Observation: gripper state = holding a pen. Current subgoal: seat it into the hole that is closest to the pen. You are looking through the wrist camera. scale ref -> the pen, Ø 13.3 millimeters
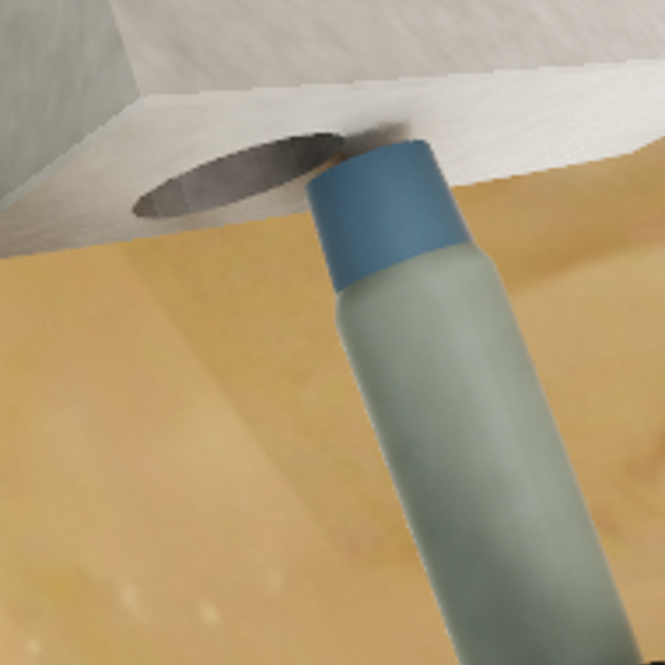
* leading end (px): (366, 168)
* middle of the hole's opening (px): (239, 178)
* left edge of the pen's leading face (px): (302, 191)
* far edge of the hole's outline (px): (251, 197)
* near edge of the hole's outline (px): (225, 155)
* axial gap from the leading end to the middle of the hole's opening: 2 mm
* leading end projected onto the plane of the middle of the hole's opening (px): (356, 140)
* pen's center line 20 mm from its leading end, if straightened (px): (453, 402)

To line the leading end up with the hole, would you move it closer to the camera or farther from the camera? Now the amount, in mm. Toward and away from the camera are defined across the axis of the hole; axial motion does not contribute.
2 mm closer

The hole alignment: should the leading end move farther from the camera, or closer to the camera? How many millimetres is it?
2 mm closer

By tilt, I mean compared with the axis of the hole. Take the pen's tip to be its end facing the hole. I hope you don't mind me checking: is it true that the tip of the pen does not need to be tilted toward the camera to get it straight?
No
